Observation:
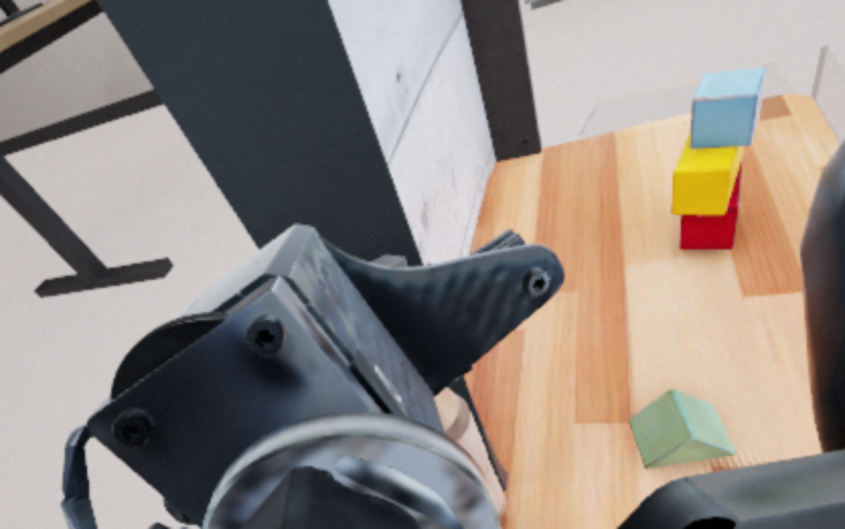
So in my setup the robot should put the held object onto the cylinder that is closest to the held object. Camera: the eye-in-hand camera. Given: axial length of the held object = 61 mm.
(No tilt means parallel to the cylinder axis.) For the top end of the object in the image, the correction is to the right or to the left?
right
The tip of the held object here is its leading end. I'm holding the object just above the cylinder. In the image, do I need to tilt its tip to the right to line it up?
No
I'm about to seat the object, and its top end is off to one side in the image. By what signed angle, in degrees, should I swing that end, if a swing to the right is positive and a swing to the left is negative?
9°
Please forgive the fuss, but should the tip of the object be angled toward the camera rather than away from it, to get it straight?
No
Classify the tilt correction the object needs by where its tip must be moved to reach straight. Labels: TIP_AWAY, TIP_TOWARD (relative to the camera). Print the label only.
TIP_AWAY
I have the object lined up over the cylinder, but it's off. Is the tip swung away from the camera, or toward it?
Toward the camera.
